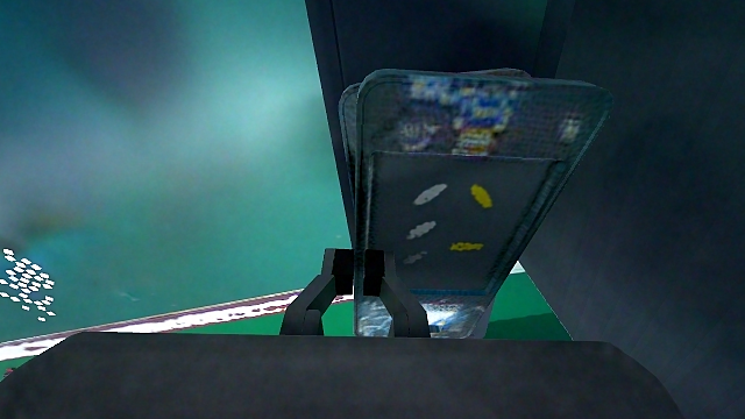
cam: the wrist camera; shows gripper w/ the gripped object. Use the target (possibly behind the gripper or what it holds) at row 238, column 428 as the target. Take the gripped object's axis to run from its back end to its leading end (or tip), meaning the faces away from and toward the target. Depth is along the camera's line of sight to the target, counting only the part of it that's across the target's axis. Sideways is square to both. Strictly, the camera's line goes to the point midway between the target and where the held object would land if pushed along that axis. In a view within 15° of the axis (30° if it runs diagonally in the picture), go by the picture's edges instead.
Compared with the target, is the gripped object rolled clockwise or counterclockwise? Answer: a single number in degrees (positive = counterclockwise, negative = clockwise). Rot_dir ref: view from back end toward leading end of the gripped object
-8
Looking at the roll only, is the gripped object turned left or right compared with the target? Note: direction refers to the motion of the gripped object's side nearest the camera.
Right
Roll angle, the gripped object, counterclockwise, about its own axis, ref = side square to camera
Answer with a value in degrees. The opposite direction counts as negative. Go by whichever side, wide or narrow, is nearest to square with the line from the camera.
-21
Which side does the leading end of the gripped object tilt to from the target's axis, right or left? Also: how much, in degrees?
Right, 2°
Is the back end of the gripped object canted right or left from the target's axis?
Left
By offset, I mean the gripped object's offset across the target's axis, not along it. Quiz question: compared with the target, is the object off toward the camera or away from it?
Toward it
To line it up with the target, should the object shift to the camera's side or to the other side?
the other side
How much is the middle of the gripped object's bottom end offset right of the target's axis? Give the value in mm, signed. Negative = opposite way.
-0.2
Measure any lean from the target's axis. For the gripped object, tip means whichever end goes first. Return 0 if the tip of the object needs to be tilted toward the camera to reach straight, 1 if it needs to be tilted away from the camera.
1
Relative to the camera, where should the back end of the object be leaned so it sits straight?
Toward the camera
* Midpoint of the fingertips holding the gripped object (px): [359, 254]
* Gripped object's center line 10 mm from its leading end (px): [435, 262]
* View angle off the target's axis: 42°
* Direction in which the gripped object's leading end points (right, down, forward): [-0.01, -0.63, 0.78]
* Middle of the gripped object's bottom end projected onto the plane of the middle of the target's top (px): [426, 233]
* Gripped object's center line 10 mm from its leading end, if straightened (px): [435, 261]
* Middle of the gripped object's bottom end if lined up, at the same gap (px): [433, 253]
